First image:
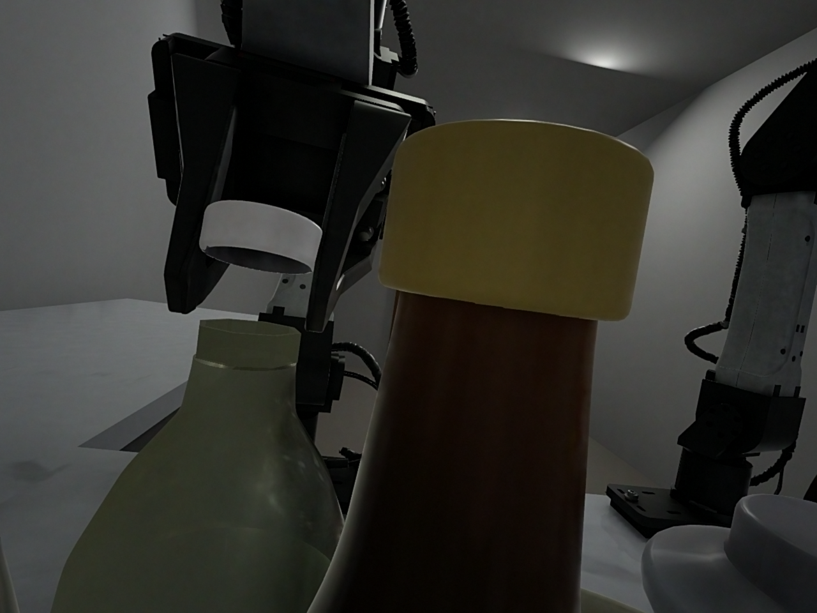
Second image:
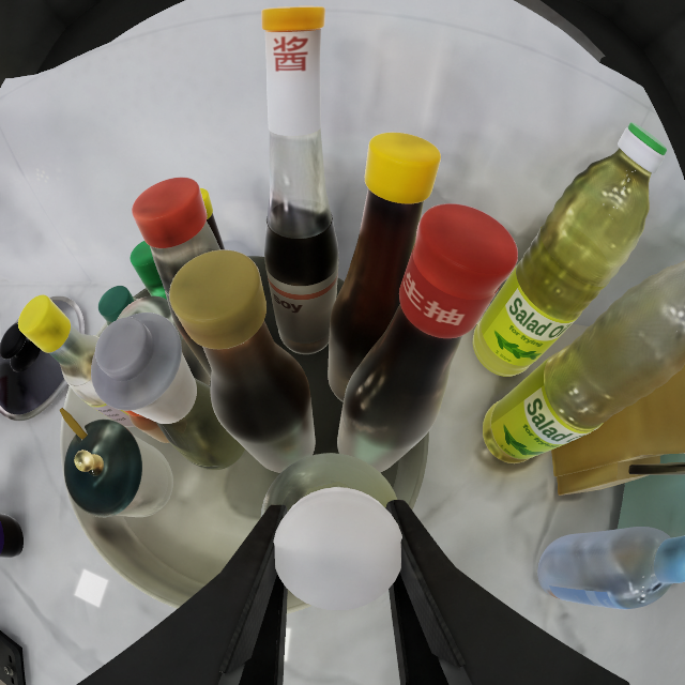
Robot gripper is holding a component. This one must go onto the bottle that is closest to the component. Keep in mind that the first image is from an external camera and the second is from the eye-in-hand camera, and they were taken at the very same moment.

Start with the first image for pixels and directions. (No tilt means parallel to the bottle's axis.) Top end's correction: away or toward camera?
toward

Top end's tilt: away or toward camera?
away

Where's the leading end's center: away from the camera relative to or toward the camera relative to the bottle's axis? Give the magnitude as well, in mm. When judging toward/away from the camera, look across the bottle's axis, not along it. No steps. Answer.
Away, 6 mm

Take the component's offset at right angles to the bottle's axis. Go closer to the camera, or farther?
Closer.

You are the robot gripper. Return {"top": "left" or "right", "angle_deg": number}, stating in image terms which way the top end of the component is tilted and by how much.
{"top": "right", "angle_deg": 3}

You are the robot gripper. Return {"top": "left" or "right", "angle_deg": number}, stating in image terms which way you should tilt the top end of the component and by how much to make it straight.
{"top": "left", "angle_deg": 3}
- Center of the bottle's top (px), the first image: (251, 326)
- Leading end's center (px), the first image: (260, 261)
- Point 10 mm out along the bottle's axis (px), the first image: (255, 288)
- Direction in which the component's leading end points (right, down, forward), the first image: [-0.12, 0.98, -0.14]
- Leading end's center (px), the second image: (337, 543)
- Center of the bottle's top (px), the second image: (333, 520)
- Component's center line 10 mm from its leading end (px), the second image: (338, 553)
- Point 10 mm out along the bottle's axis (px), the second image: (334, 520)
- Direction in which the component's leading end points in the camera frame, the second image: [-0.03, 0.32, 0.95]
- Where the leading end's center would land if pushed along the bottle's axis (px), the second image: (335, 539)
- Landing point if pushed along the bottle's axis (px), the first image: (252, 323)
